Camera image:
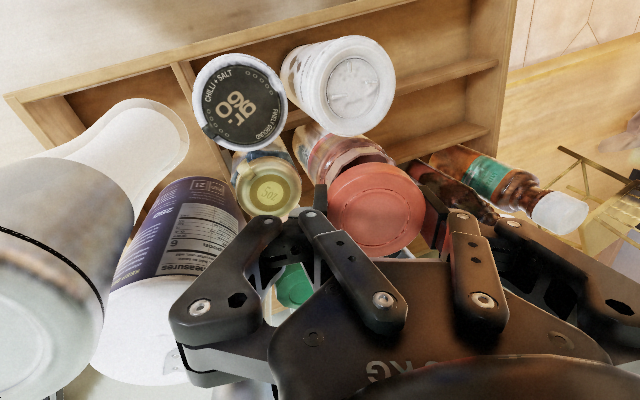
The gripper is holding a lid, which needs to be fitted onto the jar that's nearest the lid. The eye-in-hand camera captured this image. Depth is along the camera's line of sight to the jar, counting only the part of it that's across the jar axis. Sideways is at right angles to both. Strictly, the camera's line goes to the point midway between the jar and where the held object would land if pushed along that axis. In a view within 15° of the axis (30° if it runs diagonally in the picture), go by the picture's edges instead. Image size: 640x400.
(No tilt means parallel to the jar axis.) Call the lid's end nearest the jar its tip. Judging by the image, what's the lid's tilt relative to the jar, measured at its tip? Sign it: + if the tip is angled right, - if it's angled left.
11°
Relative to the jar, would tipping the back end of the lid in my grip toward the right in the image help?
Yes
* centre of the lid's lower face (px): (370, 206)
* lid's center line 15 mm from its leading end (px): (375, 219)
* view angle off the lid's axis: 32 degrees
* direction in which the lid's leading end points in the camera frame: [0.00, -0.48, 0.88]
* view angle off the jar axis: 36 degrees
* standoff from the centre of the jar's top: 14.2 mm
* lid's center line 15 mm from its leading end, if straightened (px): (382, 219)
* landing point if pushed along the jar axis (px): (360, 195)
